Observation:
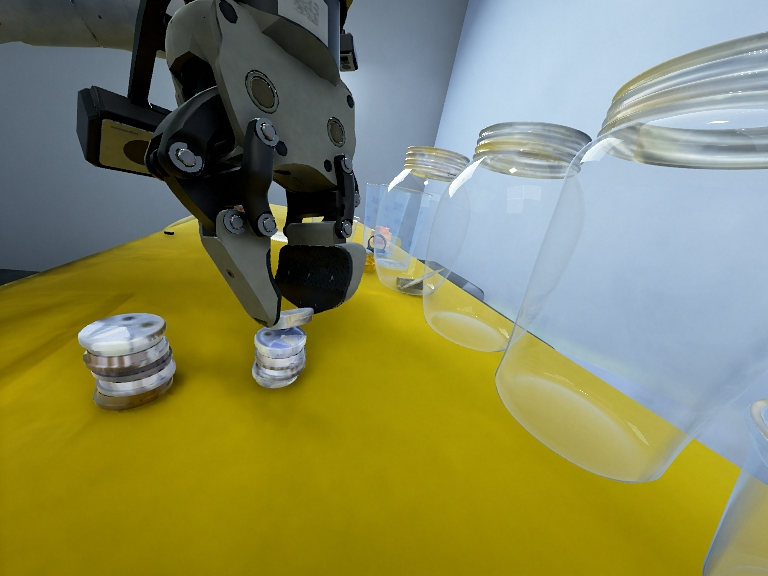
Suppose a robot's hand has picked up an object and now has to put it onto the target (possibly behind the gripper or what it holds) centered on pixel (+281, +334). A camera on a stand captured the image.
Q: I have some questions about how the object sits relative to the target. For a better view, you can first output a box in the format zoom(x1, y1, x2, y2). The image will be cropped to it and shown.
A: zoom(220, 240, 360, 380)
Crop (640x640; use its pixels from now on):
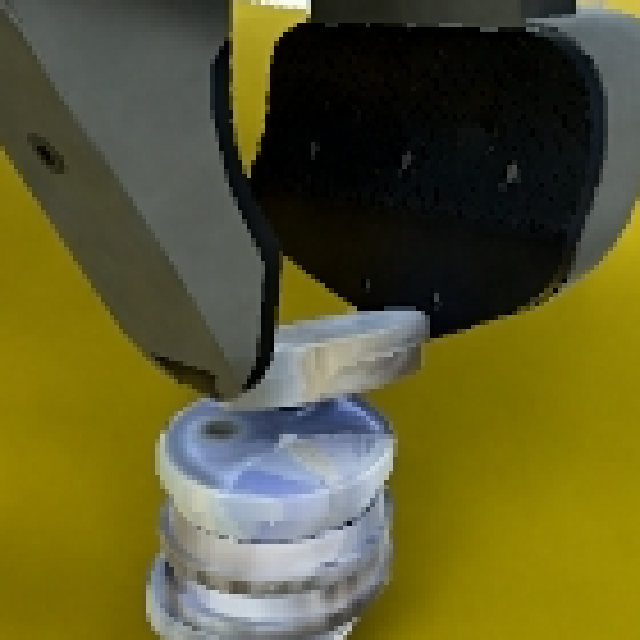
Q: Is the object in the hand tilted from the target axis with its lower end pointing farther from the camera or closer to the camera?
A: closer
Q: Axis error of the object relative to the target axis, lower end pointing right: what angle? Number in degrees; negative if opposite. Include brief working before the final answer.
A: Lower end at (323,383)
10 mm back along its center line: (309,302)
If it were straight, that would be at (329,309)
The difference has a component of 20.2 px left
At about 9.0 px/mm, that's 20.2 / 9.0 = 2.2 mm
Its back end leans asin(2.2 / 10) = 13° that way, so its lower end points right
Final answer: 13
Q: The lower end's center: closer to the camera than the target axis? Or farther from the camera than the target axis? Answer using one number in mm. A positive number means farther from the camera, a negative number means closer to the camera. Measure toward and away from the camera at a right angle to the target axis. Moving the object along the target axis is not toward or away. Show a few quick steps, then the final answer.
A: Lower end at (323,383), target at (281,433)
Gap along the axis ≈ 4.9 mm
Pushed straight on, it lands at (320,419)
Its miss has a component of 14.7 px farther from the camera
Scale that way ≈ 4.48 px/mm
Offset = 14.7 / 4.48 = 3.3 mm
Final answer: 3.3
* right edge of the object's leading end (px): (423,364)
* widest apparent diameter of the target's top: 239 px
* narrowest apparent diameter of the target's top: 119 px
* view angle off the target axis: 58°
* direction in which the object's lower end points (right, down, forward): [0.13, 0.99, 0.08]
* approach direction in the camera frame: [-0.20, 0.92, 0.33]
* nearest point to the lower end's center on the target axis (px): (284,396)
